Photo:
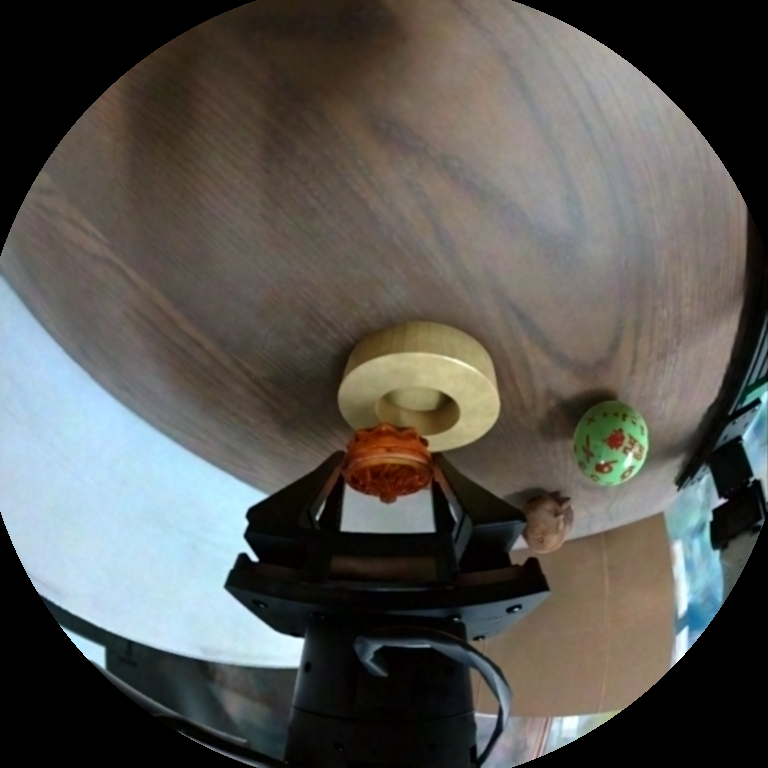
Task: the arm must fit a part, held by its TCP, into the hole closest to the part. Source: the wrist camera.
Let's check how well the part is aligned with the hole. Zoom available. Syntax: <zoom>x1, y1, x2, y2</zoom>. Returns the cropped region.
<zoom>220, 300, 450, 530</zoom>
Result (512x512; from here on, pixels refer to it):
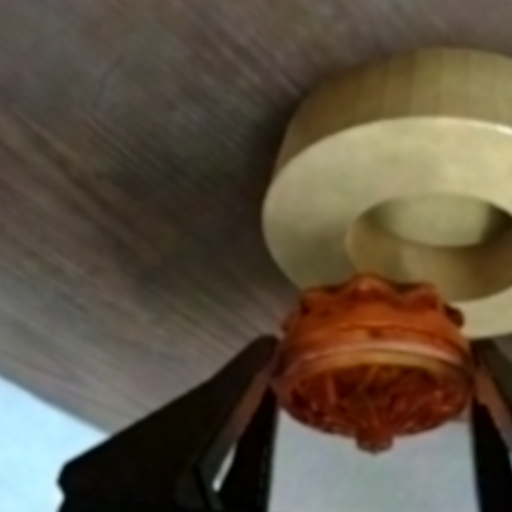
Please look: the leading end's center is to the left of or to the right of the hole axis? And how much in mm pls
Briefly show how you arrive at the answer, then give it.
Leading end at [373, 326], hole at [440, 254]
Gap along the axis ≈ 21.3 mm
Pushed straight in, it lands at [382, 262]
Its miss has a component of 56.3 px to the left
Scale that way ≈ 3.48 px/mm
Offset = 56.3 / 3.48 = 16.2 mm
Final answer: 16.2 mm left
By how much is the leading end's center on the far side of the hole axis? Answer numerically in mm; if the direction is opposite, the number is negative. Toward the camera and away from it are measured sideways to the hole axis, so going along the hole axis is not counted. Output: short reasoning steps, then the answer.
Leading end at [373, 326], hole at [440, 254]
Gap along the axis ≈ 21.3 mm
Pushed straight in, it lands at [382, 262]
Its miss has a component of 14.8 px further from the camera
Scale that way ≈ 1.97 px/mm
Offset = 14.8 / 1.97 = 7.5 mm
Final answer: 7.5
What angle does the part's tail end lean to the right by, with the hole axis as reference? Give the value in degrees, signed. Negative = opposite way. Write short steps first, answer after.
Leading end at [373, 326]
30 mm back along its center line: [374, 426]
If it were straight, that would be at [358, 429]
The difference has a component of 16.2 px to the right
At about 4.02 px/mm, that's 16.2 / 4.02 = 4.0 mm
Its tail end leans asin(4.0 / 30) = 8° that way, so its leading end points to the left
Final answer: 8
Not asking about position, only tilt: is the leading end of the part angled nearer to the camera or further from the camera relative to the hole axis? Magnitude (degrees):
4° further
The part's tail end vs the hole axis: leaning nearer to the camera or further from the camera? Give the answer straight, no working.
nearer
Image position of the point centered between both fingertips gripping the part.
[374, 351]
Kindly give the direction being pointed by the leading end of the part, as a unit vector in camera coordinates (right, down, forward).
[0.00, -0.70, 0.71]
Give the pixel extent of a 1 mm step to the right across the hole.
3.5
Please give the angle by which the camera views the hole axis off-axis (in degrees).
55
